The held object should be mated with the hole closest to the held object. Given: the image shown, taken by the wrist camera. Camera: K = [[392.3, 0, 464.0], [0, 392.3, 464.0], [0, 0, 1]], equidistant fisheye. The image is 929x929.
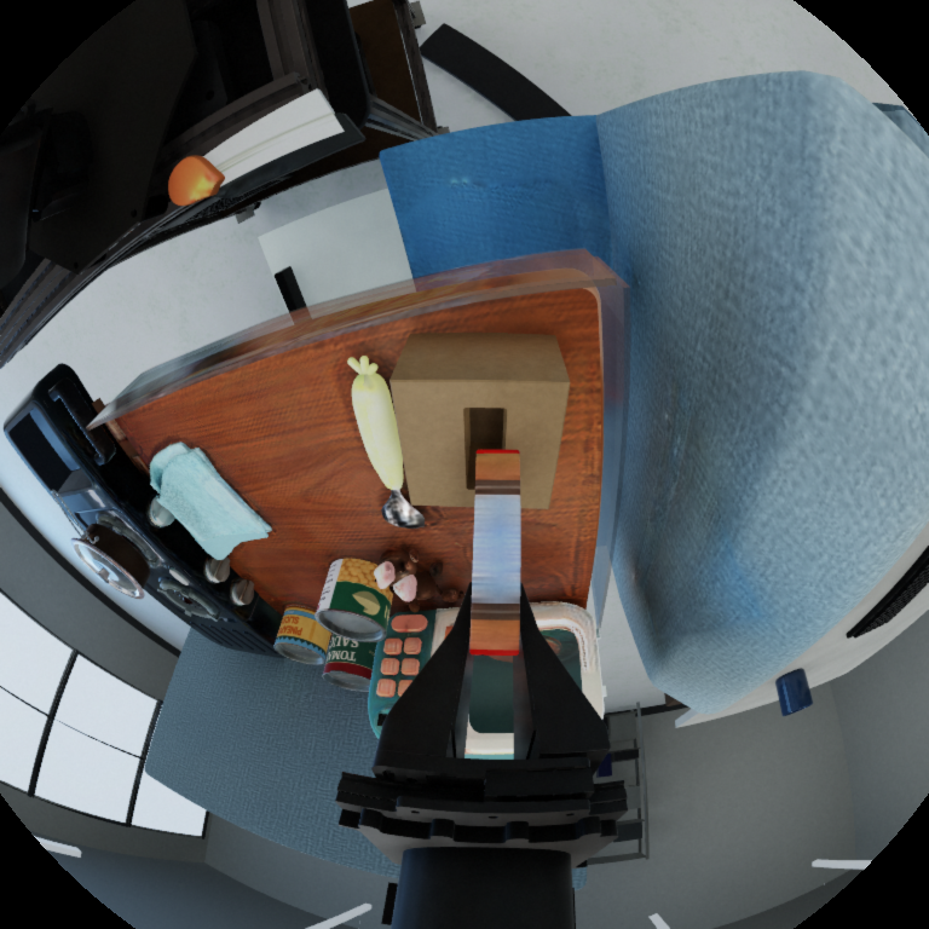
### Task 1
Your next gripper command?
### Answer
Tilt the held object's rear end 25° toward the camera, pivoting on its leading end. Move the held object 5.9 mm left. Then guide it straight in.

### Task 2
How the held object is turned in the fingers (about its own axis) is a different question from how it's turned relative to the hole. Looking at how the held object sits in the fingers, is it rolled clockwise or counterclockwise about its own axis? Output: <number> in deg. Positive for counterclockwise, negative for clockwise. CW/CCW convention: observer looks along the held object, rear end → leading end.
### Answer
1
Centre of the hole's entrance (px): (485, 452)
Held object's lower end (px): (497, 471)
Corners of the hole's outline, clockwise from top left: (463, 407), (507, 408), (502, 490), (466, 489)
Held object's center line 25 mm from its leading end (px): (497, 527)
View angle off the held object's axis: 68°
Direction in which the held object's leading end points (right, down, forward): [0.04, -0.92, 0.38]
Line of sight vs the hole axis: 41°
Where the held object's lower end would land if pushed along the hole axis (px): (497, 452)
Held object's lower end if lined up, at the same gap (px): (484, 471)
